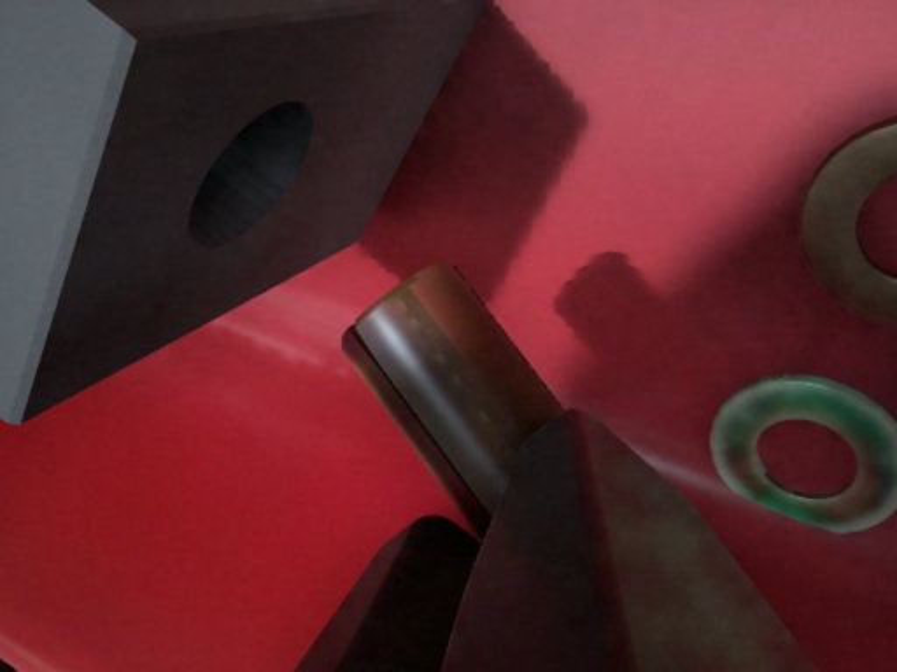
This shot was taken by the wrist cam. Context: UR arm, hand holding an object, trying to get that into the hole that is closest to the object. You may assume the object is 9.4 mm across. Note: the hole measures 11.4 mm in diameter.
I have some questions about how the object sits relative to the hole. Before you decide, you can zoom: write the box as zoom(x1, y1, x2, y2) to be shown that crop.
zoom(0, 10, 560, 570)
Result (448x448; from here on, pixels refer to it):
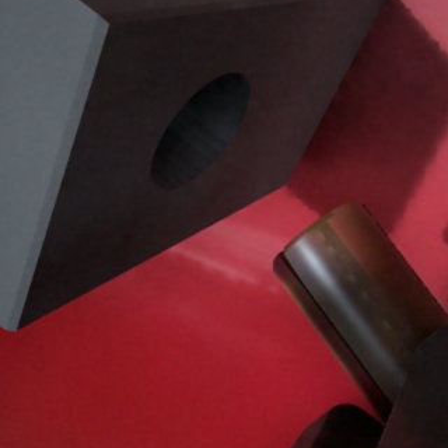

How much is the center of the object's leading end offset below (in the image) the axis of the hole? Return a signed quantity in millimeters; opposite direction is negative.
0.8

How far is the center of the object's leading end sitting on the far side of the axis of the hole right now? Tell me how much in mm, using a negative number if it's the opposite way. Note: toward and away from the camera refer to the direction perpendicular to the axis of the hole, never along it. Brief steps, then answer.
Leading end at [315, 234], hole at [202, 133]
Gap along the axis ≈ 11.6 mm
Pushed straight in, it lands at [211, 152]
Its miss has a component of 18.1 px farther from the camera
Scale that way ≈ 4.82 px/mm
Offset = 18.1 / 4.82 = 3.8 mm
=> 3.8

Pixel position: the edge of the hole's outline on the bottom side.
[158, 189]

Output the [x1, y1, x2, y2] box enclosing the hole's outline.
[150, 72, 249, 190]

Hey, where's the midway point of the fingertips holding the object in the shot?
[429, 416]

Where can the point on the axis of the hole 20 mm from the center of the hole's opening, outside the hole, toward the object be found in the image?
[399, 287]

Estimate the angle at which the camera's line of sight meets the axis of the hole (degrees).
67 deg

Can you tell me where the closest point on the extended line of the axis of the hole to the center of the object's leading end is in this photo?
[314, 220]
